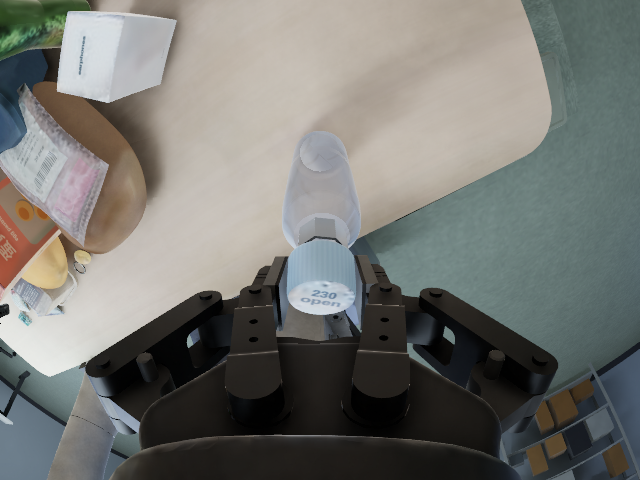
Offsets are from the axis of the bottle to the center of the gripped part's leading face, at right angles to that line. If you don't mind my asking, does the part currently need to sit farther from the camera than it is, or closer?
farther

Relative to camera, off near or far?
Near

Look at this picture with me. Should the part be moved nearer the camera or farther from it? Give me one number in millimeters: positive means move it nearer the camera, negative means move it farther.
-2.5 mm

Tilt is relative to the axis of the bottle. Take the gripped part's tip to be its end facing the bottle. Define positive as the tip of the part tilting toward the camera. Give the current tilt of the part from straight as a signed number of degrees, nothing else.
13
